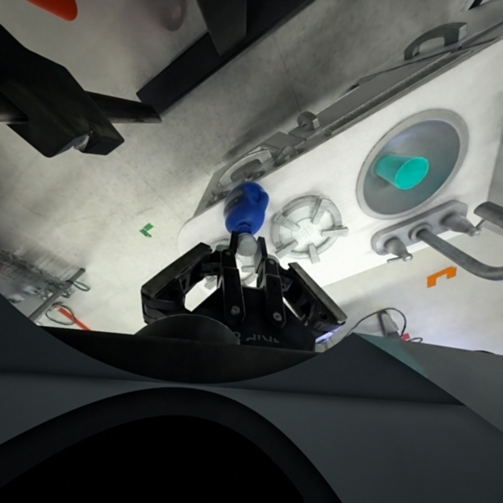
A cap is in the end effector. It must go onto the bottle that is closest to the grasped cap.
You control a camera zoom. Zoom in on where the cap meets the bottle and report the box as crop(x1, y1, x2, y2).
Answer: crop(190, 200, 290, 300)
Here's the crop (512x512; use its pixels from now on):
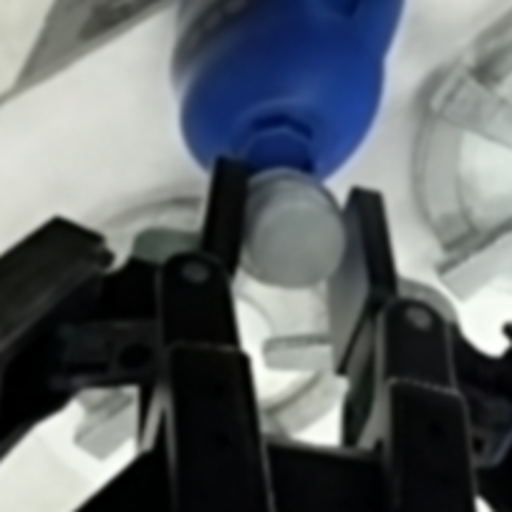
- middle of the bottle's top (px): [278, 163]
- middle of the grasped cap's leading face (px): [281, 225]
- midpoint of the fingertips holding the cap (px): [288, 209]
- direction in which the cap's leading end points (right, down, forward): [-0.16, -0.17, 0.97]
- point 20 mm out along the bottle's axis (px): [279, 208]
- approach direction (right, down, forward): [-0.04, -0.59, 0.81]
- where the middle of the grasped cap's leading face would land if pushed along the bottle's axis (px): [280, 163]
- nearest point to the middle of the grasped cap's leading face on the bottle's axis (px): [279, 225]
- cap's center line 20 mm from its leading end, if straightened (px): [283, 281]
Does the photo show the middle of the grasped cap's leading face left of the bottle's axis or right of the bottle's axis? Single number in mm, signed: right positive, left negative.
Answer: 0.4
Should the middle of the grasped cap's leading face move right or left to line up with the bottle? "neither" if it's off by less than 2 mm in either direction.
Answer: neither
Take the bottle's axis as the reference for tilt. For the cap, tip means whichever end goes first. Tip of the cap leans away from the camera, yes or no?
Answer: Yes
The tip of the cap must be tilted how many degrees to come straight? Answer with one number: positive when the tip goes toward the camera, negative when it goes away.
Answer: +26.1°
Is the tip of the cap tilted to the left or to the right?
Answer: The tip is tilted to the left.
